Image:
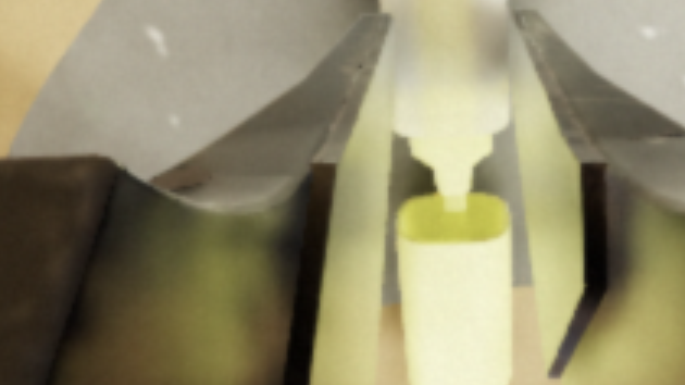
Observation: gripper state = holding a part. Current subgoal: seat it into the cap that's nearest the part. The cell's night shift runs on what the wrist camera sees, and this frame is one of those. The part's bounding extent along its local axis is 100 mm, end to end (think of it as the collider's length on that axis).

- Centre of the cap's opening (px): [452, 217]
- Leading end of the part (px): [455, 209]
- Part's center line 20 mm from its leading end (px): [450, 127]
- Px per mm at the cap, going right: 4.8
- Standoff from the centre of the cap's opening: 2 mm
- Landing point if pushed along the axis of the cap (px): [455, 217]
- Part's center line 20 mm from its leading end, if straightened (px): [451, 125]
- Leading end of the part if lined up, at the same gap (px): [452, 209]
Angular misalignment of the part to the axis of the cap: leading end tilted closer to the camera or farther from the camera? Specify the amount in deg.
2° farther
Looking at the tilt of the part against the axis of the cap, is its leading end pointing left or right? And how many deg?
0°
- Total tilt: 2°
